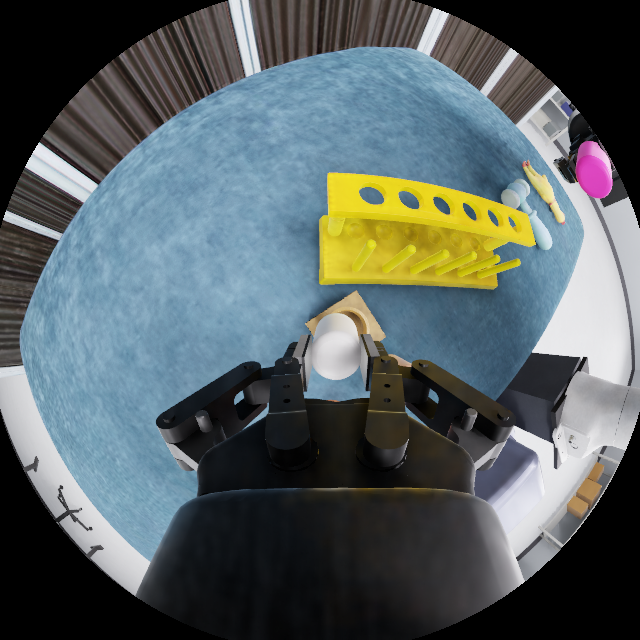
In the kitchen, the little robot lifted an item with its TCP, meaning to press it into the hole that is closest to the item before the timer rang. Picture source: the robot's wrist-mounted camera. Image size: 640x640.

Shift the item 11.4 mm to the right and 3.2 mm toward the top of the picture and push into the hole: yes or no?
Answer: No. Tilt the item's tail end 4.6° to the right and 12.7° toward the top of the picture, pivoting on its leading end. Then make that move, and slide it straight in.
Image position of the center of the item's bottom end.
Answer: (336, 333)
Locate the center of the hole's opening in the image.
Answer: (347, 329)
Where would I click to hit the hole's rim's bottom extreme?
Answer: (347, 349)
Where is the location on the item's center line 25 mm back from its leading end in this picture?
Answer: (336, 341)
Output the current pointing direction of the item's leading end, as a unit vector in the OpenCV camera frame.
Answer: [0.06, -0.19, 0.98]
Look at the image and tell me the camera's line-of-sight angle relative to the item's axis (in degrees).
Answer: 14.3
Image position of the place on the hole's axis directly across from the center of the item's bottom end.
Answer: (349, 329)
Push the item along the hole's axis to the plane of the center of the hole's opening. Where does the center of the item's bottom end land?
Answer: (335, 333)
